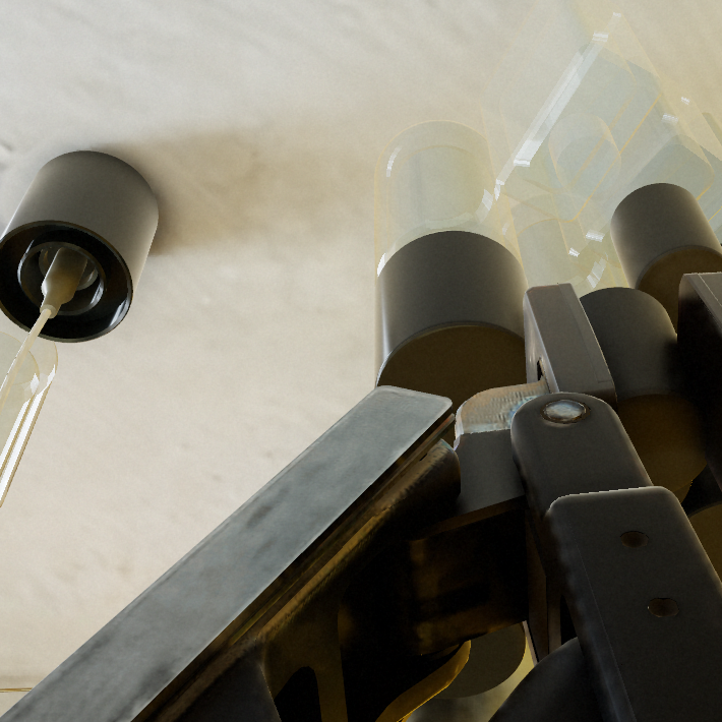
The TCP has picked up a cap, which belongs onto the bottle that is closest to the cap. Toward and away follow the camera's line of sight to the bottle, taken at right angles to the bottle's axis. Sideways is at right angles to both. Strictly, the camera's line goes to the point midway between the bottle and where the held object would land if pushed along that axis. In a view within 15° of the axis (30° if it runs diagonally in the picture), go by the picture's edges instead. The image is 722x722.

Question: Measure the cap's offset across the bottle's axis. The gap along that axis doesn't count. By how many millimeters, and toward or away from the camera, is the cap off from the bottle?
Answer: 5.2 mm away from the camera.
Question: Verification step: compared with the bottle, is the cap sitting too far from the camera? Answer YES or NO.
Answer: YES
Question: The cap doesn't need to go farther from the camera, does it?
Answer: No, it doesn't.
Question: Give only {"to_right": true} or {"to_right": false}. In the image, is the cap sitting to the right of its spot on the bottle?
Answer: {"to_right": false}
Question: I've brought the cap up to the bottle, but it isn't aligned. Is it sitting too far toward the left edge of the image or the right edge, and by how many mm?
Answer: The left edge, 5.9 mm
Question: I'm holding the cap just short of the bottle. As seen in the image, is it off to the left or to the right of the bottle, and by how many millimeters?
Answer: To the left, 5.9 mm
